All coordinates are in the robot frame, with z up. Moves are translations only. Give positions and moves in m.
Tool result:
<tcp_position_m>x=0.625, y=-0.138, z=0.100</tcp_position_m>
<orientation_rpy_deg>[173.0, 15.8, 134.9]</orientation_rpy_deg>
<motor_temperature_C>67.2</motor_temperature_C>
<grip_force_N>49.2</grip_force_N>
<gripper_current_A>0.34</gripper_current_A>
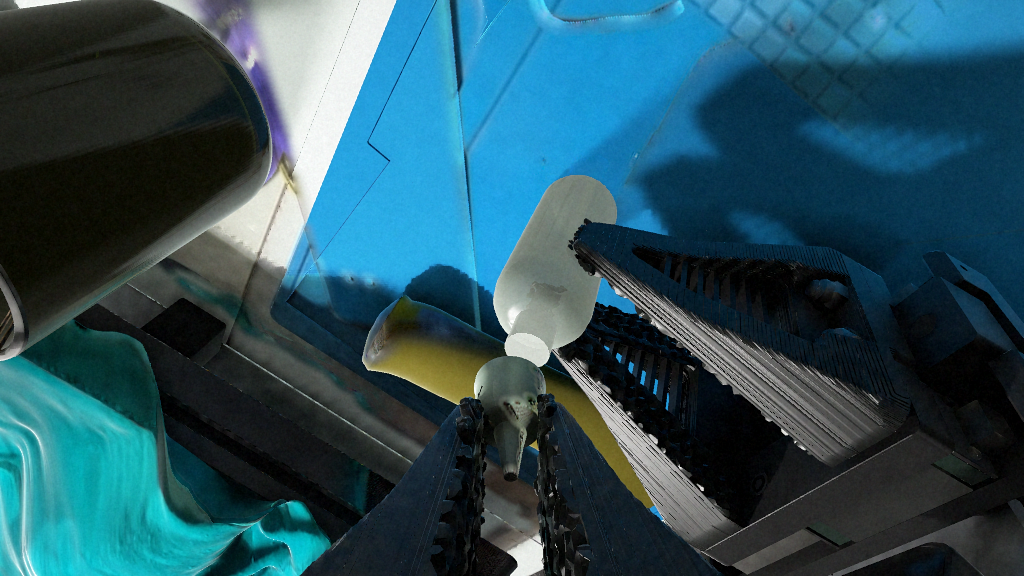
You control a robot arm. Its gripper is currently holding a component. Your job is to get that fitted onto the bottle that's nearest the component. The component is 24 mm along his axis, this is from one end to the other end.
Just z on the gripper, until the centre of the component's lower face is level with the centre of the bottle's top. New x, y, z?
x=0.625, y=-0.138, z=0.086

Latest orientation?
[173.0, 15.8, 134.9]

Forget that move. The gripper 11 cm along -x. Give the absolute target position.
x=0.515, y=-0.138, z=0.100
